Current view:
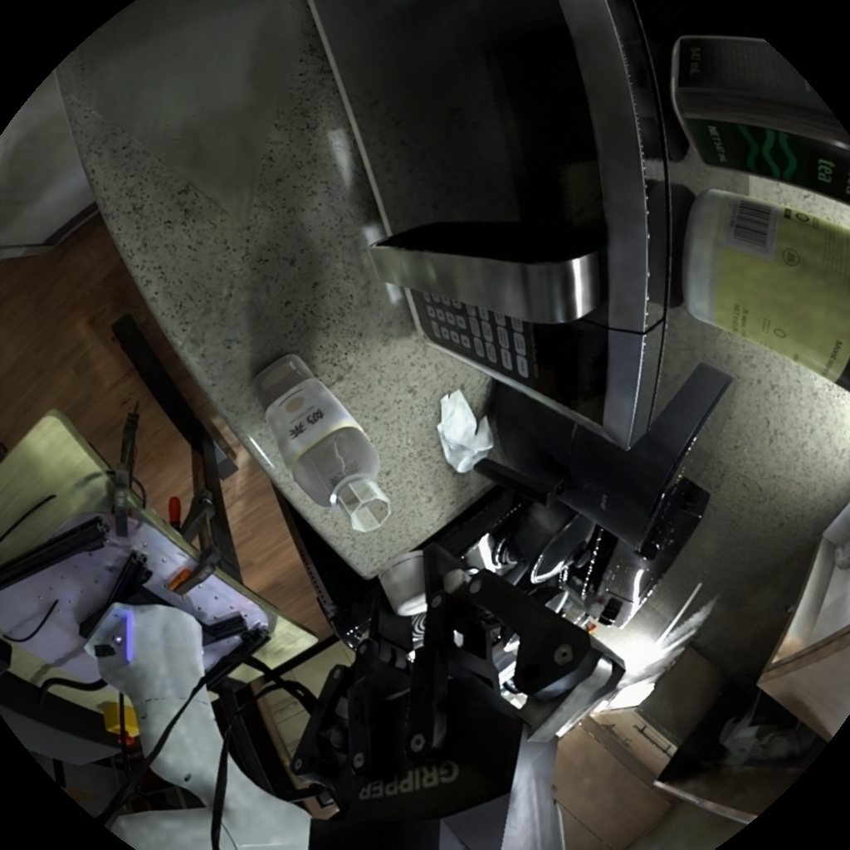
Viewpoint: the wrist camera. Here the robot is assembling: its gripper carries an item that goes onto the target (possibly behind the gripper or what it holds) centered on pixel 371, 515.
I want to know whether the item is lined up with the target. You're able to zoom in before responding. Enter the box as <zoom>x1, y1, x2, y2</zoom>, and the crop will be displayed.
<zoom>320, 460, 480, 620</zoom>
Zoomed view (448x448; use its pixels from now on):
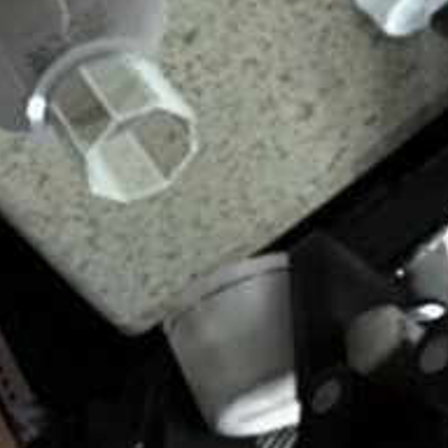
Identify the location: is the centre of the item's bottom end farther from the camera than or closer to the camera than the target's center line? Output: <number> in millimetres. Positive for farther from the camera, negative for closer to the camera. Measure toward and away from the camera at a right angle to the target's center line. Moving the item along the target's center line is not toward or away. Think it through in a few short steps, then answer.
Leading end at [242, 296], target at [142, 154]
Gap along the axis ≈ 37.1 mm
Pushed straight on, it lands at [150, 173]
Its miss has a component of 20.2 px farther from the camera
Scale that way ≈ 3.17 px/mm
Offset = 20.2 / 3.17 = 6.4 mm
Answer: 6.4
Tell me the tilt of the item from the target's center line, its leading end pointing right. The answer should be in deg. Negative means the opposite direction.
11
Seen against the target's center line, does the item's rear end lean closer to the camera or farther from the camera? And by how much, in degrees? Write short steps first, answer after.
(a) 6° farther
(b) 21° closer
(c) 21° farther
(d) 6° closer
If it were straight, the item would be seen about 59° from end-on
It's seen about 65° from end-on
Its rear end leans 65 - 59 = 6° farther from the camera, so its leading end points closer to the camera
Answer: a
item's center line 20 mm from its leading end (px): [285, 388]
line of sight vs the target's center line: 49°
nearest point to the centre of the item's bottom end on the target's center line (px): [235, 278]
